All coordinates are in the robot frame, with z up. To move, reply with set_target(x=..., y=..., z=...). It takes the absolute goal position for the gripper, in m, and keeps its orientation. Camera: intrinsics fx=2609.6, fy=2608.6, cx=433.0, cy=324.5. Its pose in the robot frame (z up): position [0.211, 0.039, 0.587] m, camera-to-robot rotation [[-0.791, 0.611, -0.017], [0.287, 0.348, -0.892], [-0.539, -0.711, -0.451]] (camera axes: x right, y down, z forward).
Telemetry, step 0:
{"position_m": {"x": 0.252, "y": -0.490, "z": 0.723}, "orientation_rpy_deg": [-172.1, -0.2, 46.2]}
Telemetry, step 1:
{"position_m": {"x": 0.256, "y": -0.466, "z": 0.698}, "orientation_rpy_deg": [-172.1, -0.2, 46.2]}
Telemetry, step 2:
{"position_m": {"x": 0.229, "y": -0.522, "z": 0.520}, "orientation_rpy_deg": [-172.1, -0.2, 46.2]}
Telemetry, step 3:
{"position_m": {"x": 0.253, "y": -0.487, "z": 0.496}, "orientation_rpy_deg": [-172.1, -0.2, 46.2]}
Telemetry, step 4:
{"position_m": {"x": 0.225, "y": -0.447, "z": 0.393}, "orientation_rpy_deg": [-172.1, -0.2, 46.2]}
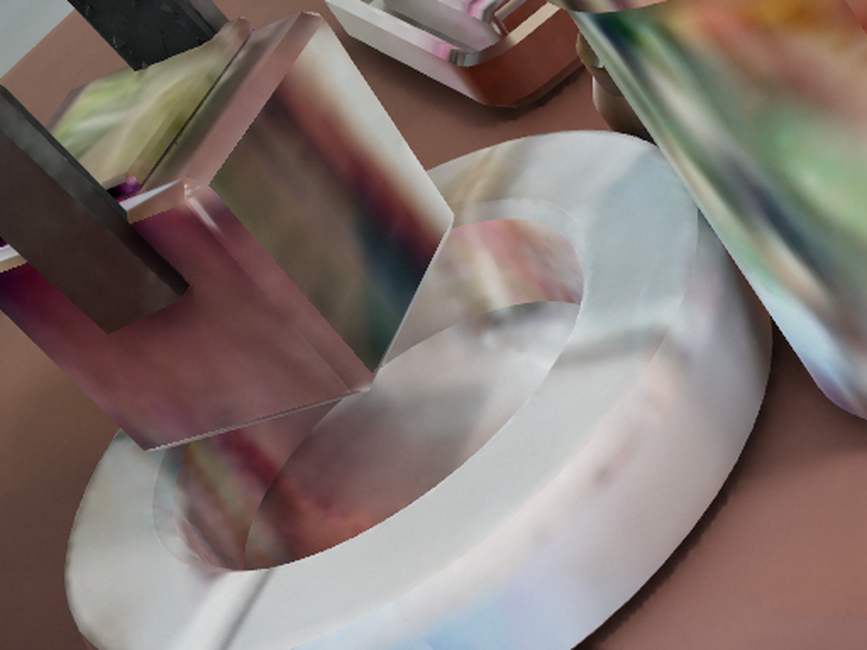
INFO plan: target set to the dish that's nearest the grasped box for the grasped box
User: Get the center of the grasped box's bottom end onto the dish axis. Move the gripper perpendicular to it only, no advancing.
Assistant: set_target(x=0.219, y=-0.442, z=0.393)

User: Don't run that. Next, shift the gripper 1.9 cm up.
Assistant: set_target(x=0.225, y=-0.447, z=0.412)

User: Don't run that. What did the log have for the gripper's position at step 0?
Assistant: {"x": 0.252, "y": -0.490, "z": 0.723}

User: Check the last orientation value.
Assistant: [-172.1, -0.2, 46.2]
